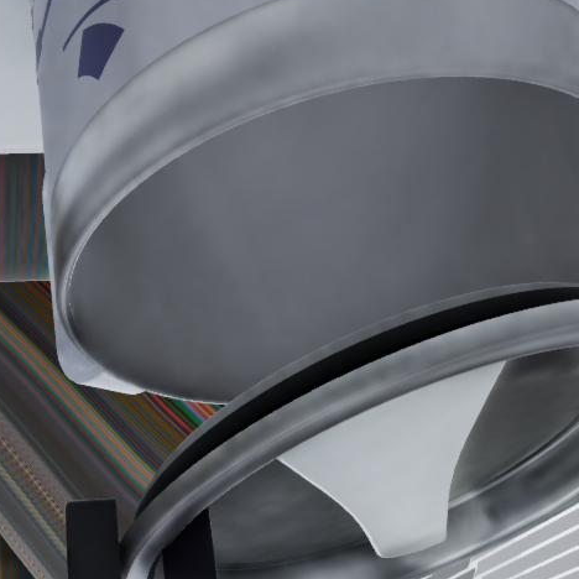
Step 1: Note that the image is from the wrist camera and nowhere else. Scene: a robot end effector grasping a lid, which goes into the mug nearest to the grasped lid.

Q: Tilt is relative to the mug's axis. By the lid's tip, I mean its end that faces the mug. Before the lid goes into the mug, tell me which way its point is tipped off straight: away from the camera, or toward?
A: Away
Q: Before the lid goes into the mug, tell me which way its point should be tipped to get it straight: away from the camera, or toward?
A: Toward
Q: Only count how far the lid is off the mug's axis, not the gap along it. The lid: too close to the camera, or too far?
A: Too far
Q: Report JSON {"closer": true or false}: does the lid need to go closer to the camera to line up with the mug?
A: {"closer": true}
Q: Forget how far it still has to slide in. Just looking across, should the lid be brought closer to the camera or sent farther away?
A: closer
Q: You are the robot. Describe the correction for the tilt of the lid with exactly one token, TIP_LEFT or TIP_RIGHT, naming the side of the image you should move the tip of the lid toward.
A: TIP_RIGHT
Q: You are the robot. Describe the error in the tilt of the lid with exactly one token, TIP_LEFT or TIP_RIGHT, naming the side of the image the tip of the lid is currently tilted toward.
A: TIP_LEFT
